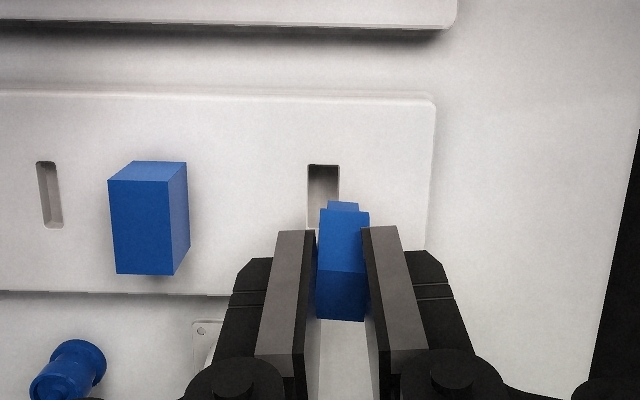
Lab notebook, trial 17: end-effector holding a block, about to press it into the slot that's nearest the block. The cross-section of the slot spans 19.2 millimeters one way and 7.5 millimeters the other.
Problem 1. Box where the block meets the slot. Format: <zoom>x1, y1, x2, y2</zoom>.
<zoom>260, 110, 450, 300</zoom>
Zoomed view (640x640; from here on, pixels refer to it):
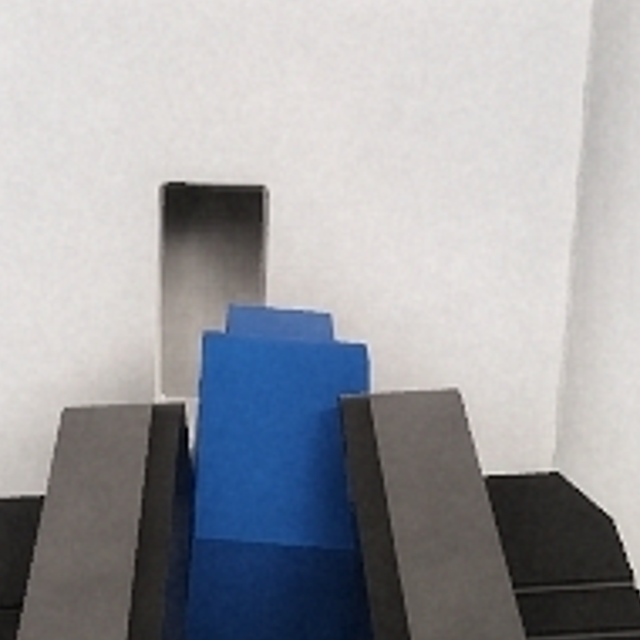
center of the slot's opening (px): (211, 319)
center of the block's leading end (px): (267, 441)
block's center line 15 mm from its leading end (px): (270, 539)
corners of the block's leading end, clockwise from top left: (227, 304), (332, 312), (304, 571), (205, 563)
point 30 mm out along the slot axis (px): (208, 496)
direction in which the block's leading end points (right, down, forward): [0.02, -0.31, 0.95]
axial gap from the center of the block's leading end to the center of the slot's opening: 10 mm
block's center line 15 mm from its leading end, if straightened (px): (272, 540)
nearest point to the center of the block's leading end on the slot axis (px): (210, 368)
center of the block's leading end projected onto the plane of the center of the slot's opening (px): (263, 387)
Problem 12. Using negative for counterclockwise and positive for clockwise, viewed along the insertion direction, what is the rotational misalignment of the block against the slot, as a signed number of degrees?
+4°
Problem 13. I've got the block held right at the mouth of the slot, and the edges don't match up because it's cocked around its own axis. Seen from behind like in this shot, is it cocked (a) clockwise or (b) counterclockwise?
a
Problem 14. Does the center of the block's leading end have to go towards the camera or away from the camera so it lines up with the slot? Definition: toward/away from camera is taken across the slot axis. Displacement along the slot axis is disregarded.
towards
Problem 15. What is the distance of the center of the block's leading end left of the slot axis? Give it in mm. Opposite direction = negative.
-4
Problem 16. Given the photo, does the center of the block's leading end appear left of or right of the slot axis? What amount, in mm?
4 mm right
